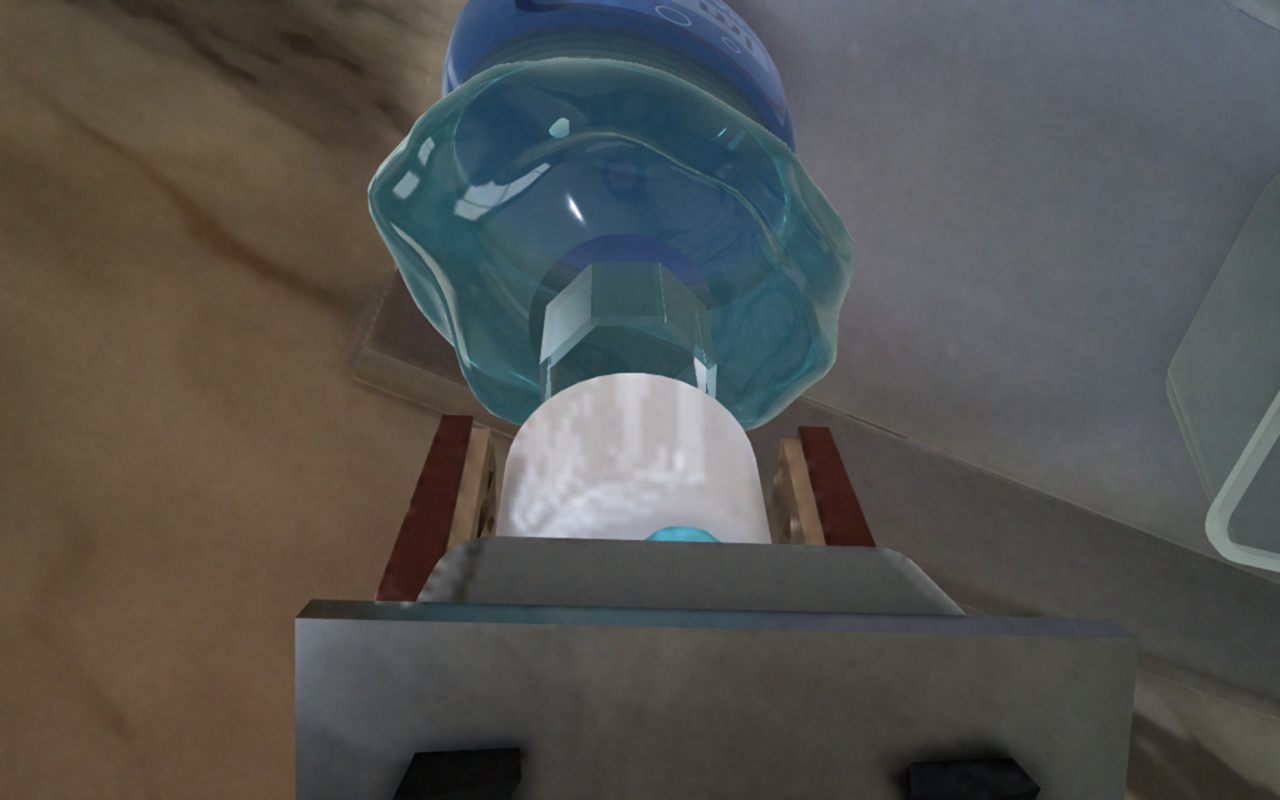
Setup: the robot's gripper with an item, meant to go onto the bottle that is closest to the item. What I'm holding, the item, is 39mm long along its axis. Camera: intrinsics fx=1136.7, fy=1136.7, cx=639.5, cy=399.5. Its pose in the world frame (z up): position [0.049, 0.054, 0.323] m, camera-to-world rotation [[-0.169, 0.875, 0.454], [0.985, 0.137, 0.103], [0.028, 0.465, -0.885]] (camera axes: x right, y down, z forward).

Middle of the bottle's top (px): [628, 396]
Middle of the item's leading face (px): [631, 485]
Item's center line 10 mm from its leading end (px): [632, 533]
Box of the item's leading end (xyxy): [504, 372, 757, 587]
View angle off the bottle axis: 27.6°
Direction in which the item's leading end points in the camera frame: [-0.02, -0.47, 0.88]
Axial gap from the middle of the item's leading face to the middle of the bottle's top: 19 mm
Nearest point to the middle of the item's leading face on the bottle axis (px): [631, 471]
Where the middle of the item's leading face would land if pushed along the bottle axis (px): [628, 410]

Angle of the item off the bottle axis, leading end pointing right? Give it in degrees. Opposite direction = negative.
0.5

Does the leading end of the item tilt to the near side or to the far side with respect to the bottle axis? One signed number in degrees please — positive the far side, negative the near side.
-0.4

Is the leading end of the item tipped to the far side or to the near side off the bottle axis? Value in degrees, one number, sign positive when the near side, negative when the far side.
0.4

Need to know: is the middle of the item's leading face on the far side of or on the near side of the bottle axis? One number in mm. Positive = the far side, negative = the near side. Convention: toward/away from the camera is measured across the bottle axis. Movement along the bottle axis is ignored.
2

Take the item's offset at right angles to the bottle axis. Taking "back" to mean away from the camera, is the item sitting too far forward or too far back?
too far back

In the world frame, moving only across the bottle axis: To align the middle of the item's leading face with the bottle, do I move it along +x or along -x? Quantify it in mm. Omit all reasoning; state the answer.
-x, 2 mm

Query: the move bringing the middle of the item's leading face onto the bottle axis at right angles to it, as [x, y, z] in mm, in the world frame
[-2.1, -0.4, 0.0]

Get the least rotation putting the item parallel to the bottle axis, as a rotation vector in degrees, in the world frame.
[0, -1, 0]

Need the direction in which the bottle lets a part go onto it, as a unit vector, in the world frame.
[0.00, 0.00, -1.00]
